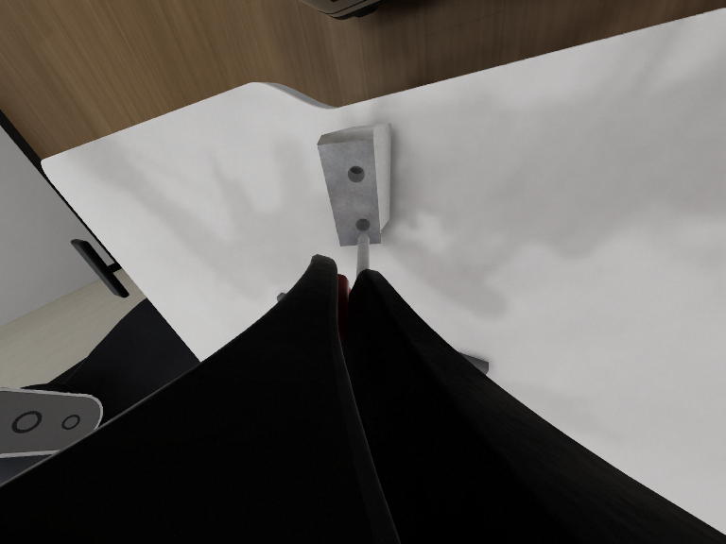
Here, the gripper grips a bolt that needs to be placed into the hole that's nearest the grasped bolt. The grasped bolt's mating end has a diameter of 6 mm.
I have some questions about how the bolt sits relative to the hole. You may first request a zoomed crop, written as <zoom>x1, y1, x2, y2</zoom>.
<zoom>320, 190, 420, 290</zoom>
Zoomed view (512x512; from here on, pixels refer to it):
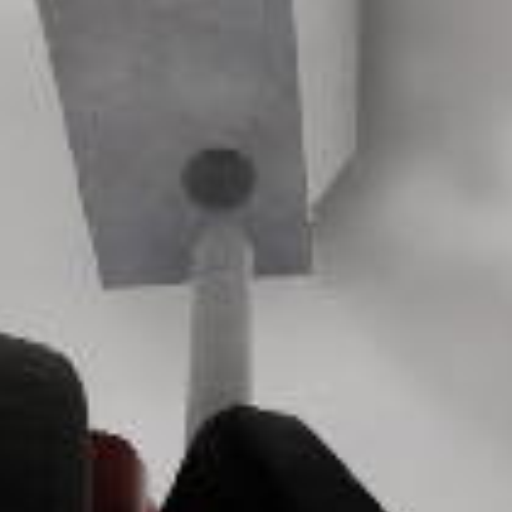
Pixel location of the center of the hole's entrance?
(219, 179)
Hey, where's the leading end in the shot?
(223, 229)
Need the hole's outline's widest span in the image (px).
75 px
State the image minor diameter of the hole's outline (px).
62 px
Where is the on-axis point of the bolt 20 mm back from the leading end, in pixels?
(219, 370)
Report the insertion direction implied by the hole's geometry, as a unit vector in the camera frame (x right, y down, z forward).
[0.02, -0.71, 0.71]
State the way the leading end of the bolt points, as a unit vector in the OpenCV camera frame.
[0.02, -0.77, 0.64]
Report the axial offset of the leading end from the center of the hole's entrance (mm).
11.9 mm
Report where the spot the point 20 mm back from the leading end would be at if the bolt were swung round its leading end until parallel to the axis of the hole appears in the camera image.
(219, 357)
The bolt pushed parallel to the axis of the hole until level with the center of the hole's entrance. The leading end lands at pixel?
(226, 164)
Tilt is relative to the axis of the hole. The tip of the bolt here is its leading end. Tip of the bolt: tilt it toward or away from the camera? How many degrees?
Away, 5°
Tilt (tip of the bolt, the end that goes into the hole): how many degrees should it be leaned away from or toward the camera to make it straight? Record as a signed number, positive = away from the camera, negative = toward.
5°
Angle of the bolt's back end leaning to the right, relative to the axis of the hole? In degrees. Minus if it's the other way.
0
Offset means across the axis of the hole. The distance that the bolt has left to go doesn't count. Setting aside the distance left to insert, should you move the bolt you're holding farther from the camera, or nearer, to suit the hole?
Farther
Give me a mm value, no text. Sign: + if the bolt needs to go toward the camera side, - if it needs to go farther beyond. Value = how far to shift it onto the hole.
-2.0
